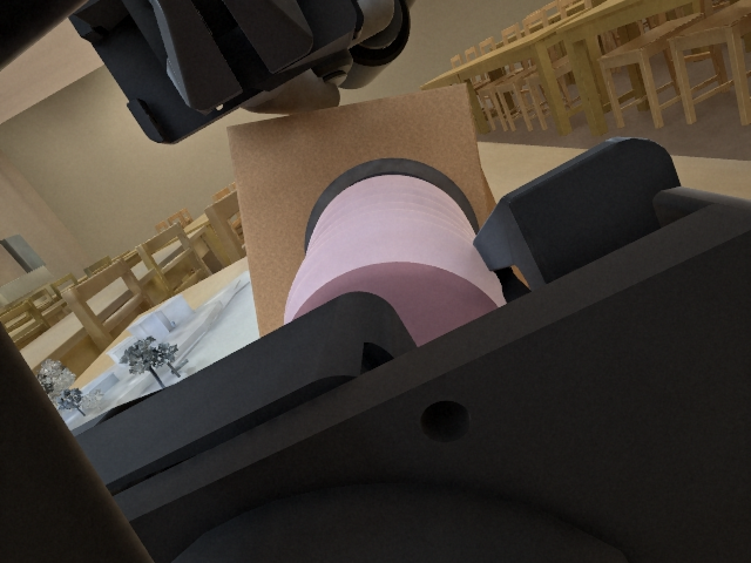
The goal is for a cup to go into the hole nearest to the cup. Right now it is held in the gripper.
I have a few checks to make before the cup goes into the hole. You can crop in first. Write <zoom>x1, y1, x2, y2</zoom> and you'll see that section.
<zoom>210, 90, 560, 440</zoom>
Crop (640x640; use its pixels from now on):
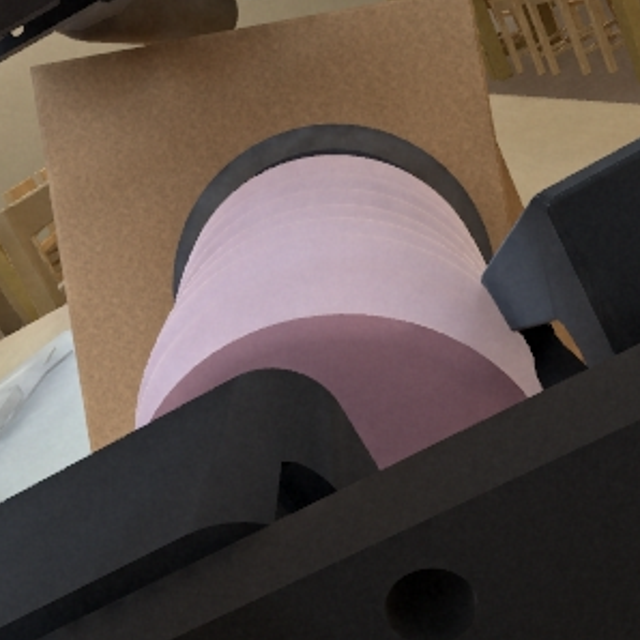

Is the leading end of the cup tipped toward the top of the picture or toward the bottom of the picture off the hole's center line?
Up

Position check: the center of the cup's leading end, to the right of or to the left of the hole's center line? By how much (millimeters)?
Right, 0.2 mm

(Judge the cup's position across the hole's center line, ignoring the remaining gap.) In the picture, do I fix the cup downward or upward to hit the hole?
Fix it upward in the picture.

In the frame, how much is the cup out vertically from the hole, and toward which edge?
8.4 mm, toward the bottom edge

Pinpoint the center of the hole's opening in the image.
(332, 284)

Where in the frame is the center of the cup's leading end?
(333, 307)

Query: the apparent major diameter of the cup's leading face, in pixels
299 px

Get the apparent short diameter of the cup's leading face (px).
285 px

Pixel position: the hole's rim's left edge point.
(197, 284)

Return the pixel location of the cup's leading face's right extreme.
(484, 307)

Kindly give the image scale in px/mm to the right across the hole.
3.5

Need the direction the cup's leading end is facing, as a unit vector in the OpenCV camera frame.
[0.04, -0.36, 0.93]

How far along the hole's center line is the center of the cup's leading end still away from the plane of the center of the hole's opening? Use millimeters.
Hard to tell from nearly end-on: roughly 16 to 40 mm. A look from the side would settle it.

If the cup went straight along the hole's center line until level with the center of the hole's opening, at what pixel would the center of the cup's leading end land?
(333, 313)
